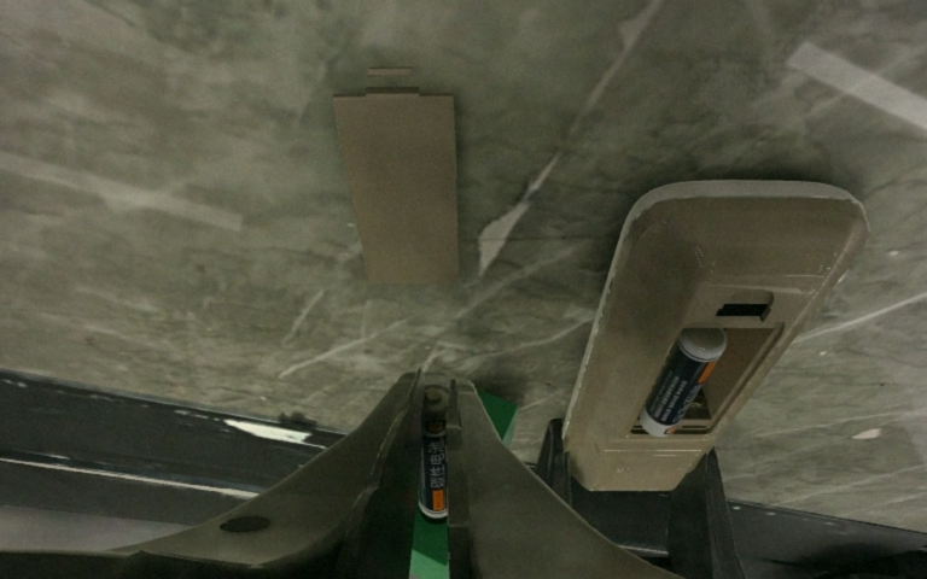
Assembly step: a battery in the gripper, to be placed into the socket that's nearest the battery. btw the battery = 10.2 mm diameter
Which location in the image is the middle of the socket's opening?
(437, 504)
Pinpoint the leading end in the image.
(437, 502)
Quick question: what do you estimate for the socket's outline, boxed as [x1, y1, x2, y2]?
[418, 485, 456, 524]
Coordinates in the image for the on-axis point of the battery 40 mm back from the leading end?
(433, 405)
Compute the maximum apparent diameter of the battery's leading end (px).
37 px
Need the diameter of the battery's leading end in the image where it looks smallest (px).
33 px
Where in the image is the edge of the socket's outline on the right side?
(456, 503)
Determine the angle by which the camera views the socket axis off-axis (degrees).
20 deg
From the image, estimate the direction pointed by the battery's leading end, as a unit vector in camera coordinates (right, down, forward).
[-0.01, 0.79, 0.62]
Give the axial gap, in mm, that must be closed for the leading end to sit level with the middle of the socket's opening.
3.2 mm
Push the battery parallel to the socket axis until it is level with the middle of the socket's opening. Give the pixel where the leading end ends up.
(437, 506)
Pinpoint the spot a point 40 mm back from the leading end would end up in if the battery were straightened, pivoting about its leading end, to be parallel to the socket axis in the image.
(435, 437)
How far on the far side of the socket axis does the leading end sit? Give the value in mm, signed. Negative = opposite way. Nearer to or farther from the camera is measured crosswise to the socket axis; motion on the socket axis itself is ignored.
-0.4
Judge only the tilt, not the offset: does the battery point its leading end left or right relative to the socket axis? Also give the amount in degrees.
0 deg
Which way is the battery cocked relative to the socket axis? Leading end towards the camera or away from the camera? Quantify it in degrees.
Towards, 12 deg
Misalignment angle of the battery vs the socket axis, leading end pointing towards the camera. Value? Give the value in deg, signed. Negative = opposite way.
12
